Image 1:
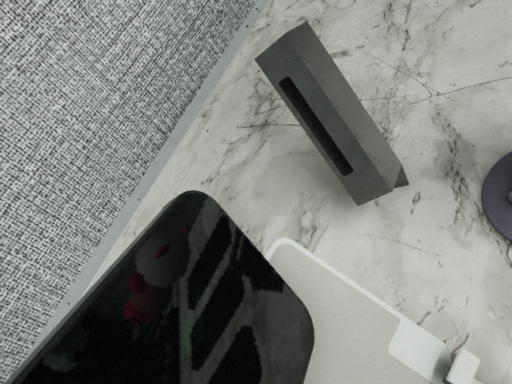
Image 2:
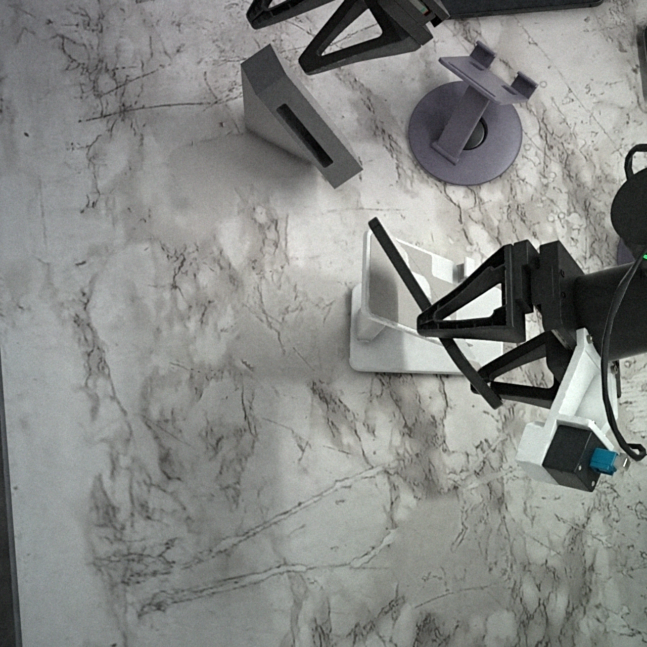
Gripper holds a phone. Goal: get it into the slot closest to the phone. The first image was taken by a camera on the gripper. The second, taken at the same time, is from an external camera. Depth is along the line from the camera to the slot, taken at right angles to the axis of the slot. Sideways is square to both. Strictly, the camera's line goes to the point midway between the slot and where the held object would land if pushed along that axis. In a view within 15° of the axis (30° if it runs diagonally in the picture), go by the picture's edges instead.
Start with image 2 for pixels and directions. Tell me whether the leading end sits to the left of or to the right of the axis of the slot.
right
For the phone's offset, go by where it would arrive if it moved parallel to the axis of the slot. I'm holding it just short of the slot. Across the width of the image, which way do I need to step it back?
To the left.
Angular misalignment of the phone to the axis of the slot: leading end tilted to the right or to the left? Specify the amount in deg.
3 deg left
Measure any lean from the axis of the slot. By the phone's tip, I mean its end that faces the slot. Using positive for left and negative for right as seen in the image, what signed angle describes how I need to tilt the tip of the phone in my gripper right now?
-3°
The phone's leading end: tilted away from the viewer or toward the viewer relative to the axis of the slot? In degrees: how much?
4 deg toward
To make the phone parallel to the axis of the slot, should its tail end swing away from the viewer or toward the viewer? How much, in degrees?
4 deg toward
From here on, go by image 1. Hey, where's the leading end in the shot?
(255, 256)
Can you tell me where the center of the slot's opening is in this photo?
(316, 127)
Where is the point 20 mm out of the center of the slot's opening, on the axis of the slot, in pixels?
(306, 140)
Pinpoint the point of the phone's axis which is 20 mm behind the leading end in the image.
(234, 297)
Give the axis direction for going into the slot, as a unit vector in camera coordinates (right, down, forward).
[0.41, -0.49, 0.77]
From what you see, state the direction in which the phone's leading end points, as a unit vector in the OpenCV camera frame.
[0.34, -0.53, 0.77]
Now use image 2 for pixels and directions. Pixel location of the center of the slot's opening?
(305, 136)
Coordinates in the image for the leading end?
(390, 240)
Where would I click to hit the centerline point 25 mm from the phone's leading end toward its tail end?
(404, 264)
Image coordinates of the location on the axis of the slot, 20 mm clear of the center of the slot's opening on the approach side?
(313, 152)
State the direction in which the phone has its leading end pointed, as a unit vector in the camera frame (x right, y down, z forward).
[-0.38, -0.66, 0.65]
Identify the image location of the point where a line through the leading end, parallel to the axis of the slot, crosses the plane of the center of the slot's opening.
(329, 127)
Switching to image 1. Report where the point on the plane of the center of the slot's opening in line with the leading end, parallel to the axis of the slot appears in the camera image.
(346, 122)
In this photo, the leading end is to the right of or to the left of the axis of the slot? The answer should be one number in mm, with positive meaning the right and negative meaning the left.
+17.8
